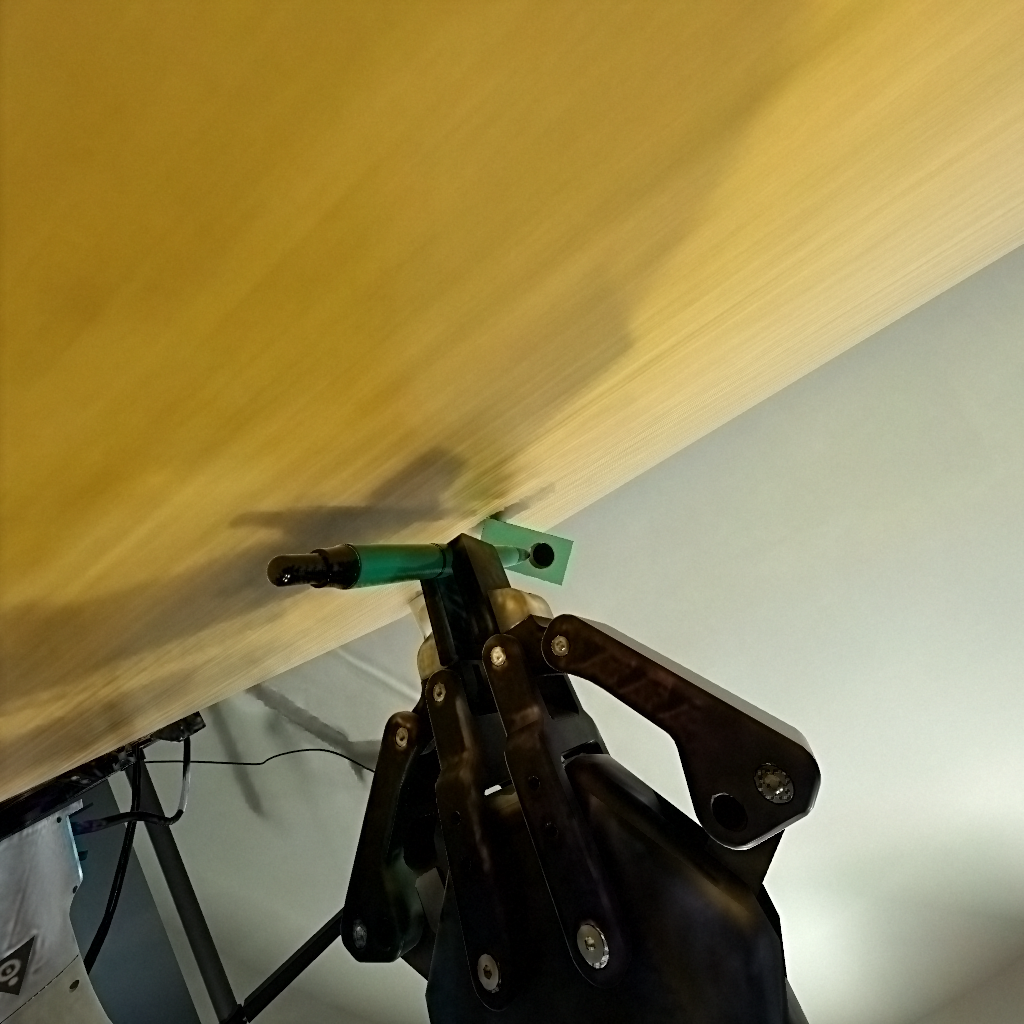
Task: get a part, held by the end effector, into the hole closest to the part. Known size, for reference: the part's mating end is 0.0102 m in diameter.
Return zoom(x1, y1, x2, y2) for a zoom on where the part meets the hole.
zoom(480, 500, 580, 600)
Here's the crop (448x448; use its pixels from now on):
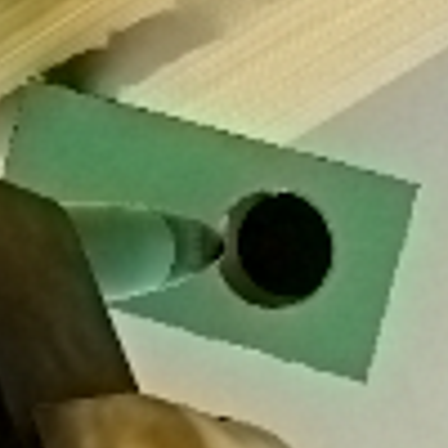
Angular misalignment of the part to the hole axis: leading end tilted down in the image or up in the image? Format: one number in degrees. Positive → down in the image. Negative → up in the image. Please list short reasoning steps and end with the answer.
Leading end at [212, 244]
20 mm back along its center line: [143, 249]
If it were straight, that would be at [192, 248]
The difference has a component of 1.1 px down in the image
At about 9.39 px/mm, that's 1.1 / 9.39 = 0.1 mm
Its rear end leans asin(0.1 / 20) = 0° that way
=> 0
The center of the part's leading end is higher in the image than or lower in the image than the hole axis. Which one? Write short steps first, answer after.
Leading end at [212, 244], hole at [273, 249]
Gap along the axis ≈ 33.0 mm
Pushed straight in, it lands at [239, 239]
Its miss has a component of 9.4 px up in the image
Scale that way ≈ 7.39 px/mm
Offset = 9.4 / 7.39 = 1.3 mm
=> higher
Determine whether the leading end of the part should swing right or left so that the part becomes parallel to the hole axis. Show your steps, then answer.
Leading end at [212, 244]
20 mm back along its center line: [143, 249]
If it were straight, that would be at [192, 248]
The difference has a component of 49.1 px left
At about 9.25 px/mm, that's 49.1 / 9.25 = 5.3 mm
Its rear end leans asin(5.3 / 20) = 15° that way, so its leading end points right
=> left
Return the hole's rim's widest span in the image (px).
119 px
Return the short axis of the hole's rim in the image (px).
117 px
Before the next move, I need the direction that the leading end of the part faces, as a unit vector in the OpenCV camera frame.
[0.41, 0.07, 0.91]
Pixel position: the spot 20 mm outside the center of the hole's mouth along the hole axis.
[260, 252]
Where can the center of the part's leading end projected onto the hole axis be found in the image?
[251, 255]
